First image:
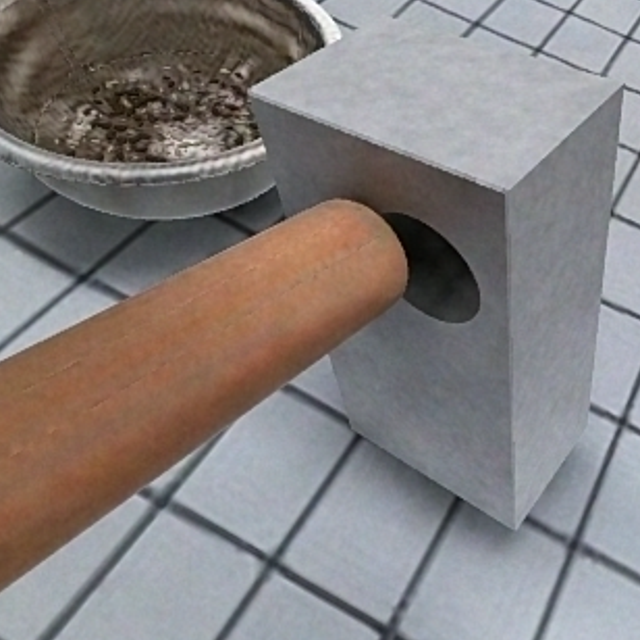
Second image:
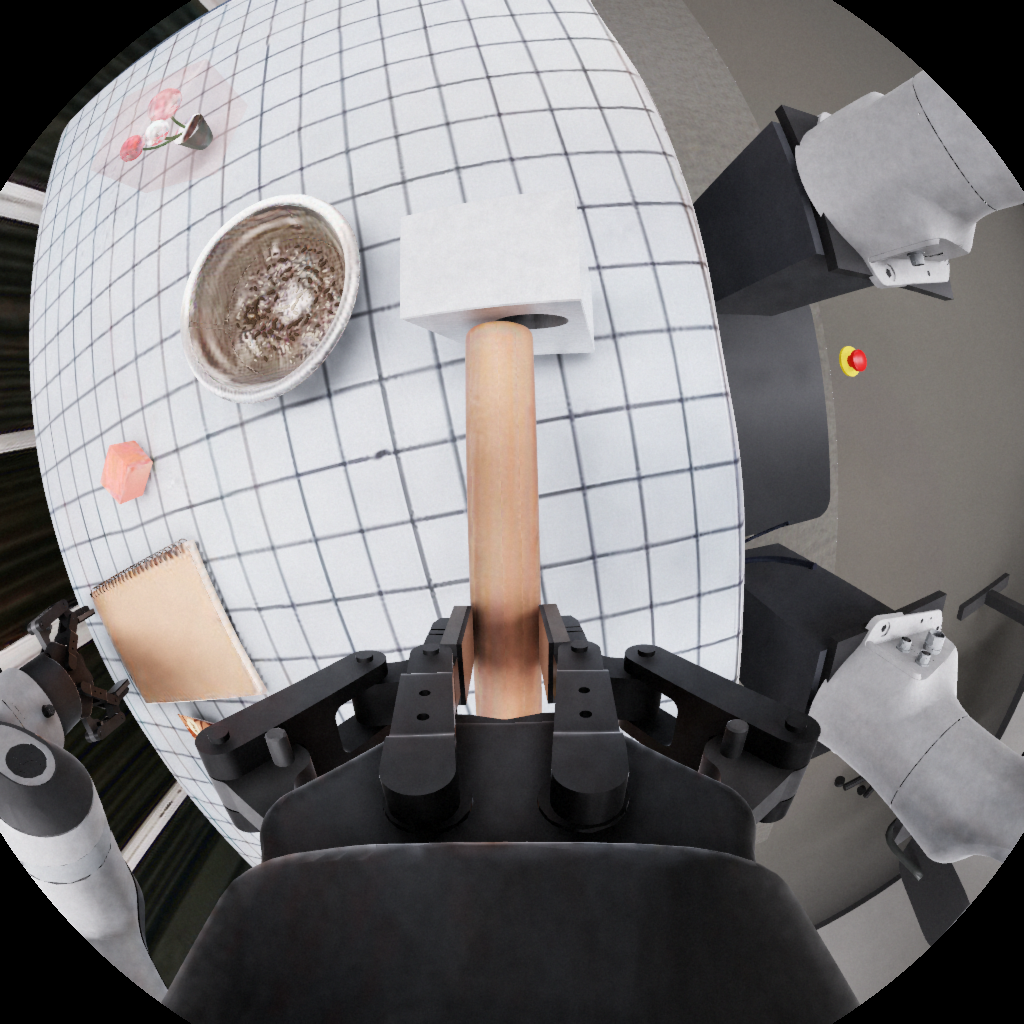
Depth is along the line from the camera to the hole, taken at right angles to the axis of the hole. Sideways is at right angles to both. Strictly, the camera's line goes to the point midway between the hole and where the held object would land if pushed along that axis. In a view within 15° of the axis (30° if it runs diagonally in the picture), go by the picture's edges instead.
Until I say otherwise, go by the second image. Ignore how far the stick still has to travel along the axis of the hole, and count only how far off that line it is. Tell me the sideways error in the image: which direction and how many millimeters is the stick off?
Left, 13 mm
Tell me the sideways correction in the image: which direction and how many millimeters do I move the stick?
Right, 13 mm
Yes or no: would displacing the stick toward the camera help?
Yes
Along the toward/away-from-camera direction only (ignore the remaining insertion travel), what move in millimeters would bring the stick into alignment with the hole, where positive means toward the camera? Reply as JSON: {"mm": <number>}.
{"mm": 1}
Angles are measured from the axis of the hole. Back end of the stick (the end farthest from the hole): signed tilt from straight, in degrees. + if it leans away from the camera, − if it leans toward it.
-13°
